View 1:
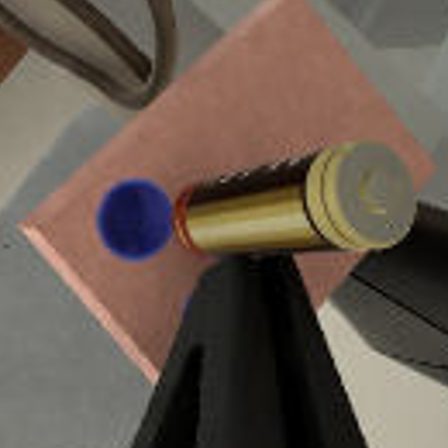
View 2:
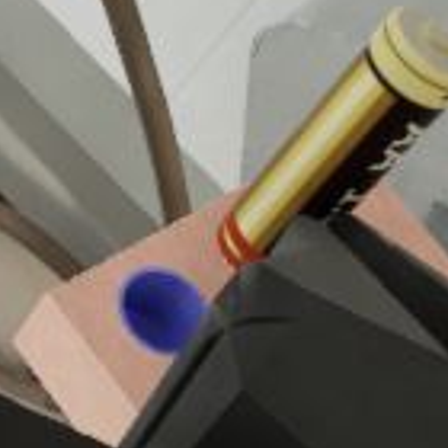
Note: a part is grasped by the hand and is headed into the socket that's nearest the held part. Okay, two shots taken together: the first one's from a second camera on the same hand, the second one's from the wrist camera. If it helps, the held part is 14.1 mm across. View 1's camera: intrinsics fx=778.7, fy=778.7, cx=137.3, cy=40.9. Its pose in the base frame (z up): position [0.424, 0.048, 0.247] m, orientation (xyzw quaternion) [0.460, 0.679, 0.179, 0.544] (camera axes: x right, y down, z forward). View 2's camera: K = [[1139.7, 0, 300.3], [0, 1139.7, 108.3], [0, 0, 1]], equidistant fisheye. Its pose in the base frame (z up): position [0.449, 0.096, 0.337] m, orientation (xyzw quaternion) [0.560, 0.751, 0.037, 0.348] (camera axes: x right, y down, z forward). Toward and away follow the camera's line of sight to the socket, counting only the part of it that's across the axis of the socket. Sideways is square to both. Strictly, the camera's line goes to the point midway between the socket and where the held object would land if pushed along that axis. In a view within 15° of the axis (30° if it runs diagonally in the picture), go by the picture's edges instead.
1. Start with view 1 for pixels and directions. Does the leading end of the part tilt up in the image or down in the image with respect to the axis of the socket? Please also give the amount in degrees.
7° down
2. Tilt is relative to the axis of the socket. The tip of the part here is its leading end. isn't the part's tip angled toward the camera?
yes
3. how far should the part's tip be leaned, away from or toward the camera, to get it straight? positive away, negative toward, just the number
+2°
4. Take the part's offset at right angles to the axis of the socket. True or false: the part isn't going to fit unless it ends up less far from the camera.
True
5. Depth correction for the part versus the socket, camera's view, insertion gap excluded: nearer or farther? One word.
nearer
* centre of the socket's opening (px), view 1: (135, 219)
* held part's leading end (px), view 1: (204, 220)
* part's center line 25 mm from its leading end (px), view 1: (277, 208)
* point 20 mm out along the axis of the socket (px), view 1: (172, 223)
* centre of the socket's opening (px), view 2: (164, 310)
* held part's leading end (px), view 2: (253, 251)
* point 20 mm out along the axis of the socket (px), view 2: (215, 253)
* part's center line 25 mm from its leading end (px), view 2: (340, 152)
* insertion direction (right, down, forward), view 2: [-0.49, 0.58, 0.65]
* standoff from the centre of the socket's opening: 22 mm
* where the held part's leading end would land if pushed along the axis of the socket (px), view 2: (194, 314)
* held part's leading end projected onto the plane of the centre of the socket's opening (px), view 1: (160, 215)
